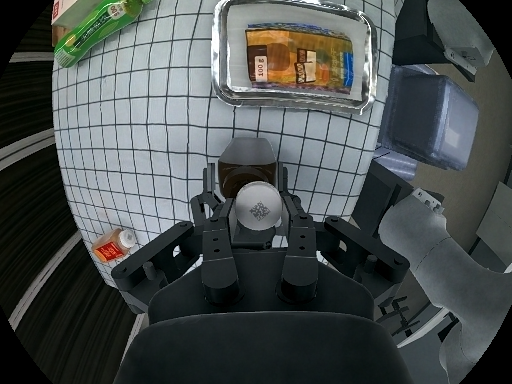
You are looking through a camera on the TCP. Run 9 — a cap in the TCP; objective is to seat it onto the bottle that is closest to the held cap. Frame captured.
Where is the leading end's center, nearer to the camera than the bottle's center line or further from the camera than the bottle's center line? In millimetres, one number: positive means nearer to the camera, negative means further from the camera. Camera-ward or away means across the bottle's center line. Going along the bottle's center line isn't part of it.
0.4

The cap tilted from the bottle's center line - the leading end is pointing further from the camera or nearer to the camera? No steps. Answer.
further

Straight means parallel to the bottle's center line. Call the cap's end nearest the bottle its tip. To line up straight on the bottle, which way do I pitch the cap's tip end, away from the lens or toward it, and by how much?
Toward the lens, 12°
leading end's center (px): (258,203)
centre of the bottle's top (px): (246,198)
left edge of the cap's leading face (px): (235,203)
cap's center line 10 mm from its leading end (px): (258,207)
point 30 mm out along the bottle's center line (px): (245,218)
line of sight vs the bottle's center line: 29 degrees
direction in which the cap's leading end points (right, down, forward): [0.01, -0.26, 0.97]
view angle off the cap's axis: 18 degrees
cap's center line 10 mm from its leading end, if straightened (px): (259,210)
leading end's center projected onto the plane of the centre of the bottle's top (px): (258,198)
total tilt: 12 degrees
